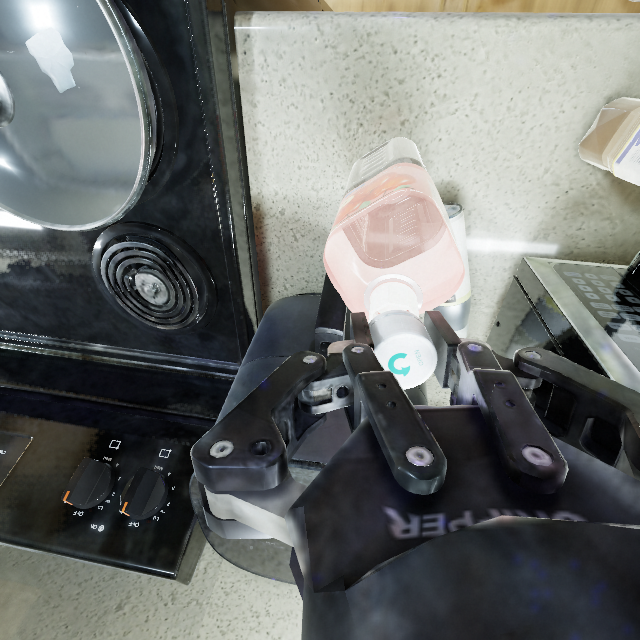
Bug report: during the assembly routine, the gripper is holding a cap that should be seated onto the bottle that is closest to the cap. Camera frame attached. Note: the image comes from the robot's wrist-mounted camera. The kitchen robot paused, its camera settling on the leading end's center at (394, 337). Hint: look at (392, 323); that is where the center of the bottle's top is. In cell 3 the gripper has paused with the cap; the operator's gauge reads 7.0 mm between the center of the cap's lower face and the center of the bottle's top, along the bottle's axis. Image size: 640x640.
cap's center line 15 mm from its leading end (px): (400, 353)
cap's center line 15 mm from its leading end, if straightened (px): (394, 357)
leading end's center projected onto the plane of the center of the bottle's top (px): (394, 328)
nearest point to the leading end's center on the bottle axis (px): (393, 331)
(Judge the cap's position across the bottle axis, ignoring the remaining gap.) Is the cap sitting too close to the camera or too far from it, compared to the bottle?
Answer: Too far
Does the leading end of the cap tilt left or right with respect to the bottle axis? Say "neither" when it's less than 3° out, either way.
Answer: left
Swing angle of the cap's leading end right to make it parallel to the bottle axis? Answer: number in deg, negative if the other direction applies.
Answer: 9.5
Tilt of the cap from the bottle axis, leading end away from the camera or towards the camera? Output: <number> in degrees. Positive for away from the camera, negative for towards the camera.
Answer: 9.1
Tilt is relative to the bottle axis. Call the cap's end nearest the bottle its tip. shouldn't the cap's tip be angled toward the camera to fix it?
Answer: yes
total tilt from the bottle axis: 13.1°
